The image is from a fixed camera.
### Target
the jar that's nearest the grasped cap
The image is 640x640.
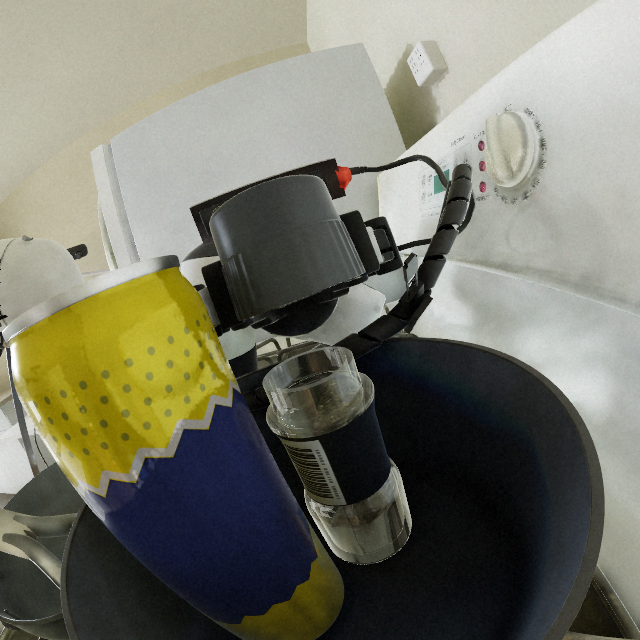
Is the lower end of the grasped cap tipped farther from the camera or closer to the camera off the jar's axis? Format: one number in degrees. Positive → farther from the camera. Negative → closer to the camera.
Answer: -8
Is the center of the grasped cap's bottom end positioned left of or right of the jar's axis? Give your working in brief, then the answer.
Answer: Lower end at [301, 296], jar at [306, 367]
Gap along the axis ≈ 24.1 mm
Pushed straight on, it lands at [323, 361]
Its miss has a component of 17.8 px right
Scale that way ≈ 2.89 px/mm
Offset = 17.8 / 2.89 = 6.2 mm
Answer: right
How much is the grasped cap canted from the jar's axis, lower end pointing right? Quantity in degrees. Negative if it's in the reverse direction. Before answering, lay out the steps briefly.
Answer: Lower end at [301, 296]
30 mm back along its center line: [269, 212]
If it were straight, that would be at [273, 208]
The difference has a component of 4.0 px left
At about 3.09 px/mm, that's 4.0 / 3.09 = 1.3 mm
Its tail end leans asin(1.3 / 30) = 2° that way, so its lower end points right
Answer: 2
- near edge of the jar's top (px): [312, 387]
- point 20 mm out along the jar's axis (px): [288, 313]
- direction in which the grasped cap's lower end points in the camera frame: [0.36, 0.93, 0.11]
